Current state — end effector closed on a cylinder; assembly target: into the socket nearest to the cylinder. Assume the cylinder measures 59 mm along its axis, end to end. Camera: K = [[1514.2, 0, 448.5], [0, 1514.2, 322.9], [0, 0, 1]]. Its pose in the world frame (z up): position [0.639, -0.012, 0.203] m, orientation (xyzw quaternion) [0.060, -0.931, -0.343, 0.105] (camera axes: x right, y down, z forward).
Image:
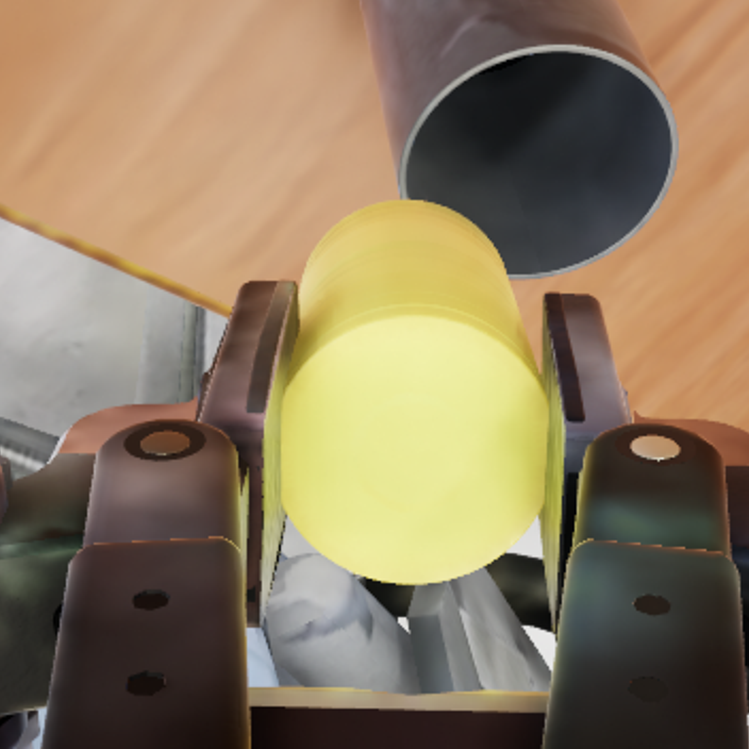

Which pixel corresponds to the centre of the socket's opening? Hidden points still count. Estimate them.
(539, 169)

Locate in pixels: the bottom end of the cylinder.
(405, 302)

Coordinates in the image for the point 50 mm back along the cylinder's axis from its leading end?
(412, 423)

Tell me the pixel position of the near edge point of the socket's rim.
(514, 57)

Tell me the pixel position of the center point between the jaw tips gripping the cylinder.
(417, 373)

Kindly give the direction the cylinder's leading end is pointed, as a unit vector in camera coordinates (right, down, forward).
[-0.04, -0.28, 0.96]

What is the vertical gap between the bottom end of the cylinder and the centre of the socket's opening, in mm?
25.7 mm

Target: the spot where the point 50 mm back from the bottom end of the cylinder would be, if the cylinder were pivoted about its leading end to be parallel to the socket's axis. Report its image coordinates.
(462, 580)

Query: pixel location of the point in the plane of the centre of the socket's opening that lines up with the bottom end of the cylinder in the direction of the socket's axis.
(382, 194)

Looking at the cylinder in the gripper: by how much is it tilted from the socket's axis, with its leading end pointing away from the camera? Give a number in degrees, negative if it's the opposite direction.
26

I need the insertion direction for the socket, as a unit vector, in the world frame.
[0.00, 0.00, -1.00]

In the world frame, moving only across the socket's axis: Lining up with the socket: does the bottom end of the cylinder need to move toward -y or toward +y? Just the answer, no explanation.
-y

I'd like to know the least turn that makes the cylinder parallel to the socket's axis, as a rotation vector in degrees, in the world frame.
[-24, -10, 0]
